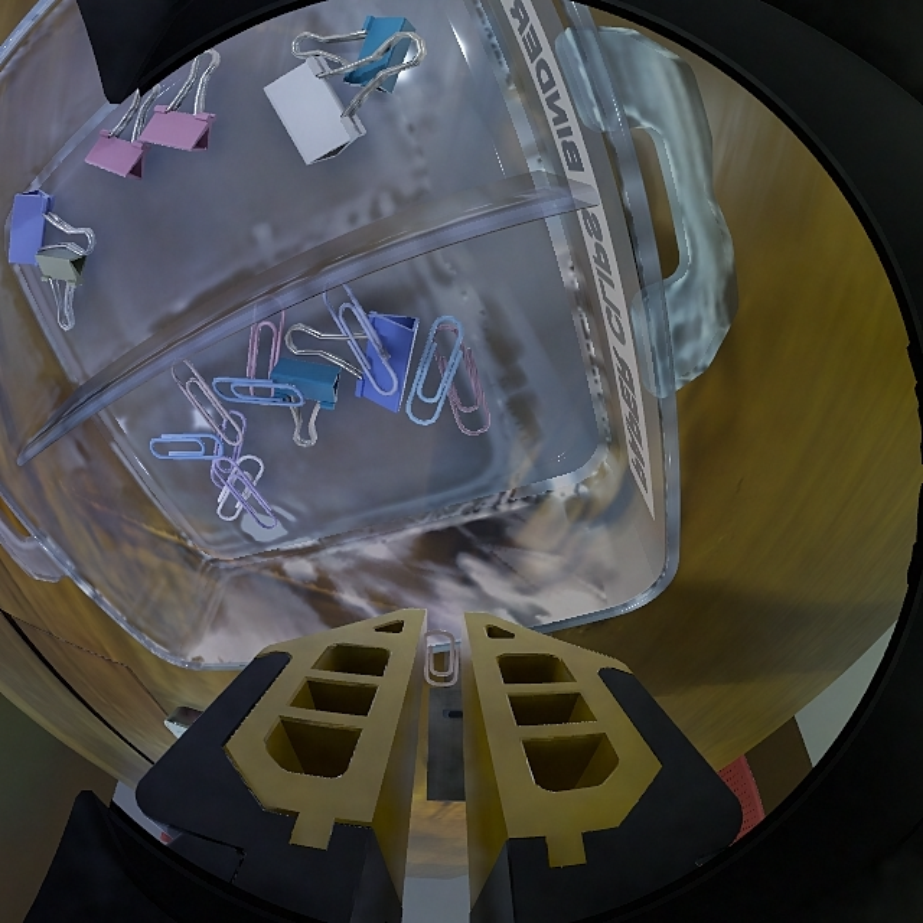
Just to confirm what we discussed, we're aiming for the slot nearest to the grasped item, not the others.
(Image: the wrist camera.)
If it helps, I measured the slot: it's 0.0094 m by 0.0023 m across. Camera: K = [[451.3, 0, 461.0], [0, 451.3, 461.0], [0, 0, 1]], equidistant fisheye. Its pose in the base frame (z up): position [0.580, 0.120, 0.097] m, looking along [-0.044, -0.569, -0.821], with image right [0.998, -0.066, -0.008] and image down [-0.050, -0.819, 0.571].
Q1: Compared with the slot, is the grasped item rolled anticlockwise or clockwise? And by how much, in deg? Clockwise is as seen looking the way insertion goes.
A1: 1 degree clockwise

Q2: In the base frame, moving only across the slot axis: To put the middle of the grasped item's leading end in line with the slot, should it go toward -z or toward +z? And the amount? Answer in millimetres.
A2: 7.0 mm +z

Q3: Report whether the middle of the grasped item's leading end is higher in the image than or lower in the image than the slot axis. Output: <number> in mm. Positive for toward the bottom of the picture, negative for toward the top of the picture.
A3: -7.4

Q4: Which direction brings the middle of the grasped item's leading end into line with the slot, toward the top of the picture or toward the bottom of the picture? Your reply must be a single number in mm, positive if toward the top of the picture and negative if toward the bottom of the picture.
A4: -7.4

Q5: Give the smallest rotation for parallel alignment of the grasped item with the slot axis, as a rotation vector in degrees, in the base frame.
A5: [18, -2, 6]

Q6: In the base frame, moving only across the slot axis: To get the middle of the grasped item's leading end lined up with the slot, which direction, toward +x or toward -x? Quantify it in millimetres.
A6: 4.7 mm +x

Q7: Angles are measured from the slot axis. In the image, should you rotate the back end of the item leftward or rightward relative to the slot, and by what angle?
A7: Leftward, 6°

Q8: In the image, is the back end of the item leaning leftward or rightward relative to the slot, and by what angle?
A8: Rightward, 6°
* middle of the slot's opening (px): [460, 713]

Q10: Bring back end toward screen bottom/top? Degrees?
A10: Toward screen bottom, 18°

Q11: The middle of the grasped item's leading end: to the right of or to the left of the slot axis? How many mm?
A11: 4.8 mm left

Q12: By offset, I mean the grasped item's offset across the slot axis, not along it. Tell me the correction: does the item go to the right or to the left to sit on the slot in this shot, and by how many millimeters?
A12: To the right, 4.8 millimeters
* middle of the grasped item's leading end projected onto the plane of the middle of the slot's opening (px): [441, 686]
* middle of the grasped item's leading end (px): [440, 685]
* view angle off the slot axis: 4 degrees

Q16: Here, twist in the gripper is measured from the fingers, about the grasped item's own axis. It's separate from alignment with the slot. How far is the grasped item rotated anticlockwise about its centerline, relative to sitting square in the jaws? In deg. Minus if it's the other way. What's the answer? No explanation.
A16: -2

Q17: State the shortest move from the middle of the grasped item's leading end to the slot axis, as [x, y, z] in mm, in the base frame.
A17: [4.7, -2.8, 7.0]
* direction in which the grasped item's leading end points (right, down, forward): [-0.04, 0.78, 0.62]
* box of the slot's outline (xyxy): [442, 709, 478, 717]
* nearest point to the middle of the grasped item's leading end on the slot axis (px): [459, 713]

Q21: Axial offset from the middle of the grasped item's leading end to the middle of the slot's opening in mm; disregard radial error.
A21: Unclear when looking along the axis: probably 0 to 5 mm. A look from the side would help.
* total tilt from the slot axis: 19 degrees
